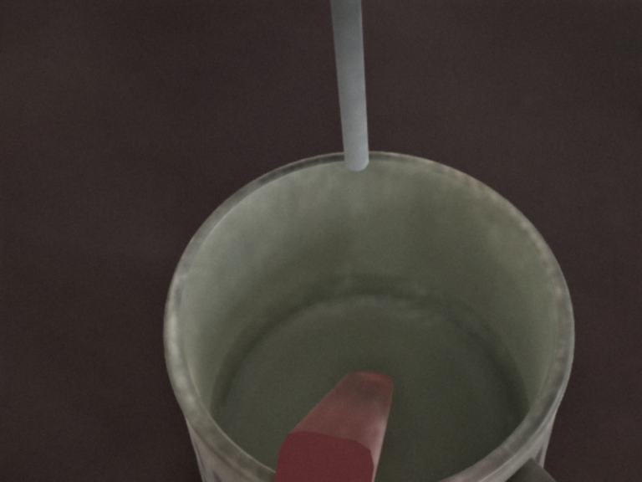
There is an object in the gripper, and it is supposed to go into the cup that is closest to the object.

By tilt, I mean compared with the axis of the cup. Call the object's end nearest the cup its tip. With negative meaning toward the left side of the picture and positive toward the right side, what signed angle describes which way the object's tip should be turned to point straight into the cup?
-2°
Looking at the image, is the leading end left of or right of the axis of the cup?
Left
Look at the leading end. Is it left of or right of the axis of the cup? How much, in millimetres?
1.4 mm left
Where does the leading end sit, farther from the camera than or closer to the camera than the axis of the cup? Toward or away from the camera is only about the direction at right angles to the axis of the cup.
Farther
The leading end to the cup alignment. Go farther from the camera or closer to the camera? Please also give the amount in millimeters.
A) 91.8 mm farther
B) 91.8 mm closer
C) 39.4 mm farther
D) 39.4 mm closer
D
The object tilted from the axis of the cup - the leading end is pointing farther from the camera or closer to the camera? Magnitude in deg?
1° farther
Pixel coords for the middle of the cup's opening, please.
[365, 301]
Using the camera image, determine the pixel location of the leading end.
[356, 163]
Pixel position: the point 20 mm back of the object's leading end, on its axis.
[353, 109]
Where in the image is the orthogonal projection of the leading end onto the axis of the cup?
[365, 291]
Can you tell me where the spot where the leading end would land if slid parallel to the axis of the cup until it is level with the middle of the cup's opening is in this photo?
[357, 174]
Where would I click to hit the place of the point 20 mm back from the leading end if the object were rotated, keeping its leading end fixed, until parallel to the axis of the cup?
[355, 108]
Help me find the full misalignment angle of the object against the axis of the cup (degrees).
2
